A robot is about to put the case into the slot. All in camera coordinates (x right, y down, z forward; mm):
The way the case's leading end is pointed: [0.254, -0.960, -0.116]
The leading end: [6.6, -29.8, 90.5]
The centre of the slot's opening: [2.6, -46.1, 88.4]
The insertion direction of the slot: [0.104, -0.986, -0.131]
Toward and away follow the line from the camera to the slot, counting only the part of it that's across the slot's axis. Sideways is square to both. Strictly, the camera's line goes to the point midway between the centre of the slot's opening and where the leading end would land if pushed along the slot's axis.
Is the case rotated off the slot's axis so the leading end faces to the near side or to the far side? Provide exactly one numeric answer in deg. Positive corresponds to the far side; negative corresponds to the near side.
+0.8
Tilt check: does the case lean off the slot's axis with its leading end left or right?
Right
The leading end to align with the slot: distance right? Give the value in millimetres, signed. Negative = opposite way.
-6
